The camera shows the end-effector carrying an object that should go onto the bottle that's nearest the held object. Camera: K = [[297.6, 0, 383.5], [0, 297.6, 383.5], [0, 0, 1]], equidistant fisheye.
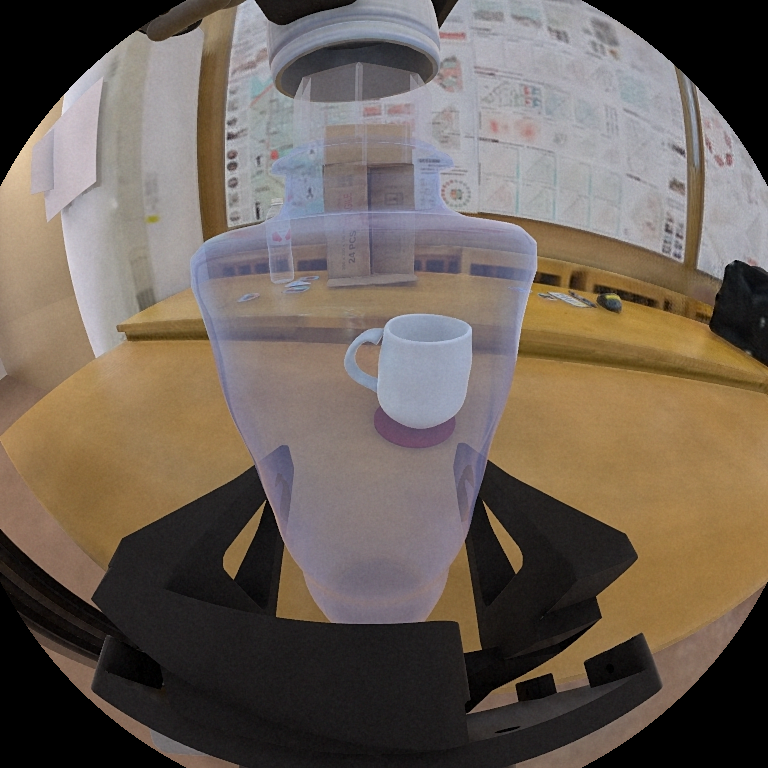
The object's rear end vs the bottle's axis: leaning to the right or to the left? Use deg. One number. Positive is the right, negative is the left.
-5
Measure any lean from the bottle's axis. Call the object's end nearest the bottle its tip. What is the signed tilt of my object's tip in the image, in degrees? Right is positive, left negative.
5°
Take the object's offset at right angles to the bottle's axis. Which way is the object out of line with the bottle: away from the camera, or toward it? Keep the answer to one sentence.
It is out of line toward the camera.
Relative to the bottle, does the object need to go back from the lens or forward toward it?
Back from the lens, 3.1 mm.
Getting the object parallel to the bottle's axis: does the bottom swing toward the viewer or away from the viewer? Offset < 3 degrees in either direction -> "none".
none
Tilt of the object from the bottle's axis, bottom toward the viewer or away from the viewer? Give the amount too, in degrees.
1 degree away
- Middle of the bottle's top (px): (362, 92)
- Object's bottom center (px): (356, 76)
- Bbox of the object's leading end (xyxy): [272, 37, 441, 103]
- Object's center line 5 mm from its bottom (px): (354, 57)
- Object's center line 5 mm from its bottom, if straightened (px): (357, 57)
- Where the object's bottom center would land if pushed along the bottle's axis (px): (356, 86)
